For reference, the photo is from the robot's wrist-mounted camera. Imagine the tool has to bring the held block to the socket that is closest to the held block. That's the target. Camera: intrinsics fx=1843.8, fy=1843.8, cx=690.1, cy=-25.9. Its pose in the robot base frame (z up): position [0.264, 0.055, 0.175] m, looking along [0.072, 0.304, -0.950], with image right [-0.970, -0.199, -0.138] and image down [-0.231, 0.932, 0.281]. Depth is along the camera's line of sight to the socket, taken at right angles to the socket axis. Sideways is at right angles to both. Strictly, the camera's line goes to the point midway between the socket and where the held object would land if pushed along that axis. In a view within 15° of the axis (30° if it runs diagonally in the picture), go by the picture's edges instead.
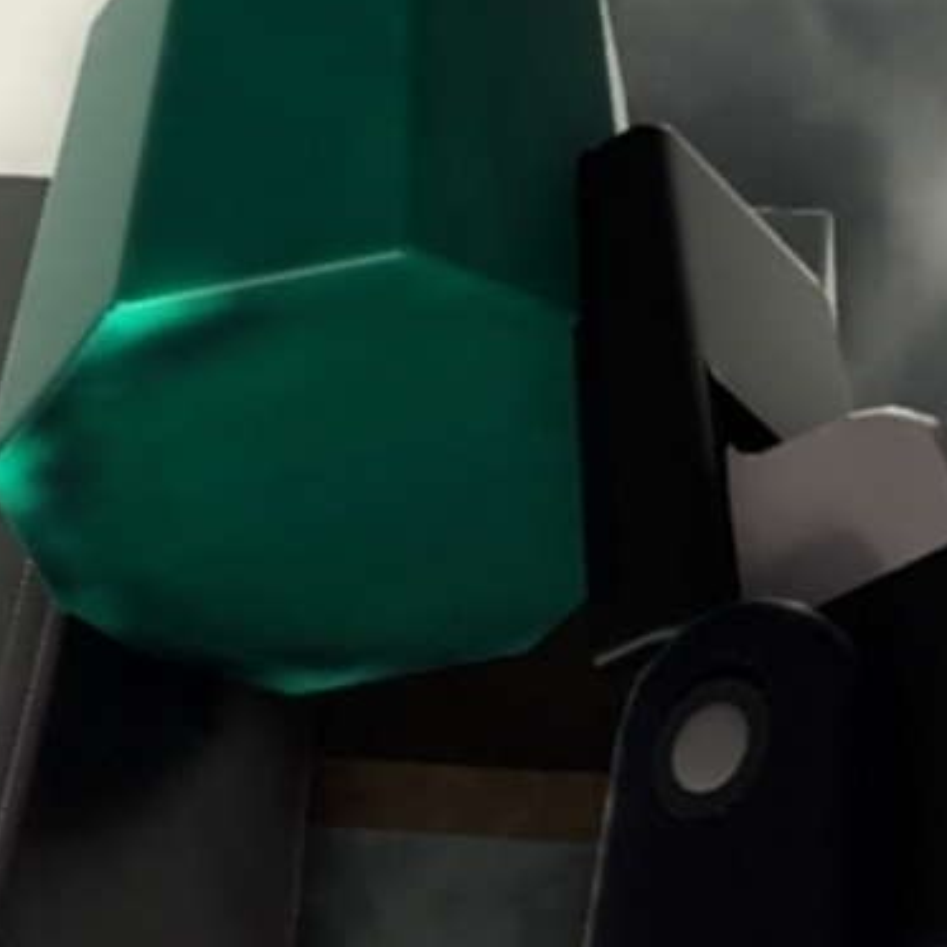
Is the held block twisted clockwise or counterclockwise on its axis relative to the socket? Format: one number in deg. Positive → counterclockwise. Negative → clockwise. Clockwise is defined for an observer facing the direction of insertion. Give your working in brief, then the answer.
Across its leading end, its midline runs from [288, 448] to [539, 406]
Matched to the socket, that would run from [294, 424] to [537, 431]
So it's rolled about 14° counterclockwise
Answer: 14
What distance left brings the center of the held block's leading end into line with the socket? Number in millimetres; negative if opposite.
-1.0
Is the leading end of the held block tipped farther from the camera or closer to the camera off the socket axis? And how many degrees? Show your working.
If it were straight, the held block would be seen about 33° from end-on
It's seen about 40° from end-on
Its back end leans 40 - 33 = 7° farther from the camera, so its leading end points closer to the camera
Answer: closer, 7°
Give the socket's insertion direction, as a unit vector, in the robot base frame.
[-0.19, 0.85, -0.50]
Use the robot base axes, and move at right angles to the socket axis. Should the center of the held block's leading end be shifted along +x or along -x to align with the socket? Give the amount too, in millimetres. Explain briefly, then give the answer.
Move right ≈ 1.0 mm, along [-0.80, -0.43, -0.42]
Move farther from the camera ≈ 1.7 mm, along [0.57, -0.32, -0.76]
x: 1.0 × -0.8 + 1.7 × 0.57 = 0.2 mm
Answer: +x, 0.2 mm
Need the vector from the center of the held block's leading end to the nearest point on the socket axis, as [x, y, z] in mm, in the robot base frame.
[0.2, -1.0, -1.7]
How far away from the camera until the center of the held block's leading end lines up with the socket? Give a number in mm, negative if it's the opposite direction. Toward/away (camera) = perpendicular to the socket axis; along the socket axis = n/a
1.7
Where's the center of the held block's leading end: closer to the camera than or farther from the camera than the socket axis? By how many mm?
closer, 1.7 mm
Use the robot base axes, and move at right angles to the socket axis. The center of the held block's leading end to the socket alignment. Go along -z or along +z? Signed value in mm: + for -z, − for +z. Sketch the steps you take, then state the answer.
Move right ≈ 1.0 mm, along [-0.80, -0.43, -0.42]
Move farther from the camera ≈ 1.7 mm, along [0.57, -0.32, -0.76]
z: 1.0 × -0.42 + 1.7 × -0.76 = -1.7 mm
Answer: 1.7
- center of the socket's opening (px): [453, 494]
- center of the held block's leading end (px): [414, 427]
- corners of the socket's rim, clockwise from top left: [286, 261], [729, 284], [667, 788], [133, 739]
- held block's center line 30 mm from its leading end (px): [309, 135]
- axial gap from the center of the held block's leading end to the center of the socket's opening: 13.8 mm
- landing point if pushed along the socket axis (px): [447, 517]
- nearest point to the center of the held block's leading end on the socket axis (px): [420, 403]
